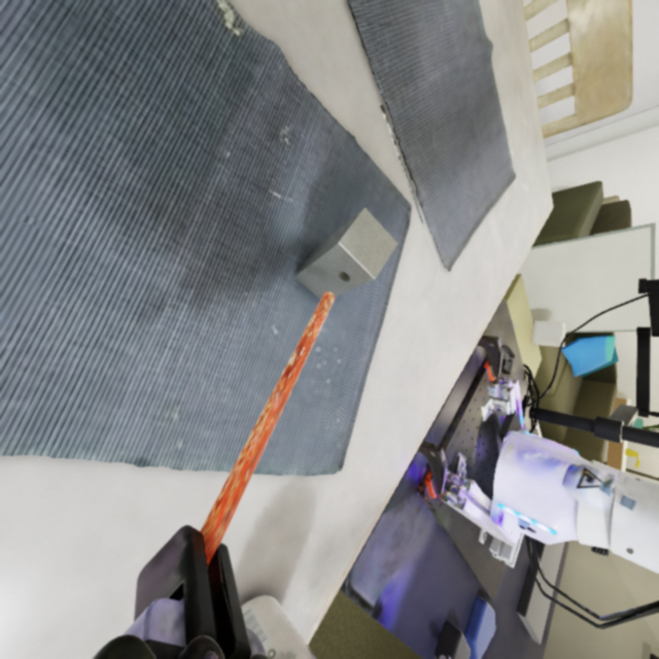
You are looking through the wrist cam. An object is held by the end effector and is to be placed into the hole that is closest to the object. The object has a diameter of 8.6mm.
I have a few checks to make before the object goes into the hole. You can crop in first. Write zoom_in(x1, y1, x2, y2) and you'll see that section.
zoom_in(270, 230, 380, 340)
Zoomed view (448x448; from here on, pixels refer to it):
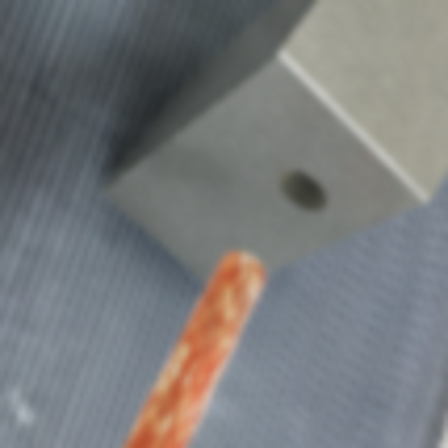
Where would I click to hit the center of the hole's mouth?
x=302, y=190
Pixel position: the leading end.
x=243, y=270
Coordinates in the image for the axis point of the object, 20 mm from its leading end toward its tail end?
x=208, y=339
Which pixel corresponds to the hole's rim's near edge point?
x=311, y=178
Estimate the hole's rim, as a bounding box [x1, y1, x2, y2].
[278, 169, 327, 211]
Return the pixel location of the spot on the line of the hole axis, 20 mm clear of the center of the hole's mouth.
x=248, y=268
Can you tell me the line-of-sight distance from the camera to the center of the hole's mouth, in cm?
22.7 cm
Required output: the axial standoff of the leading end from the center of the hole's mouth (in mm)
22.6 mm
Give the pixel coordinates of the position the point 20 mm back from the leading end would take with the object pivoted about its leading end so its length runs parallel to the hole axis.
x=183, y=356
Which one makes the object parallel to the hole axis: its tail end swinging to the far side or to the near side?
far side
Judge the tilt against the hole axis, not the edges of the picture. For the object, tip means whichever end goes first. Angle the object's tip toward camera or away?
toward
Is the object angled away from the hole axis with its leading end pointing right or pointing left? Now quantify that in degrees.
left, 6 degrees
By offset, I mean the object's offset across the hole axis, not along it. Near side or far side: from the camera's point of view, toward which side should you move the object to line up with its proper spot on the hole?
Far side
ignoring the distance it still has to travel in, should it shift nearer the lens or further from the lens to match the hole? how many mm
further from the lens, 3.2 mm
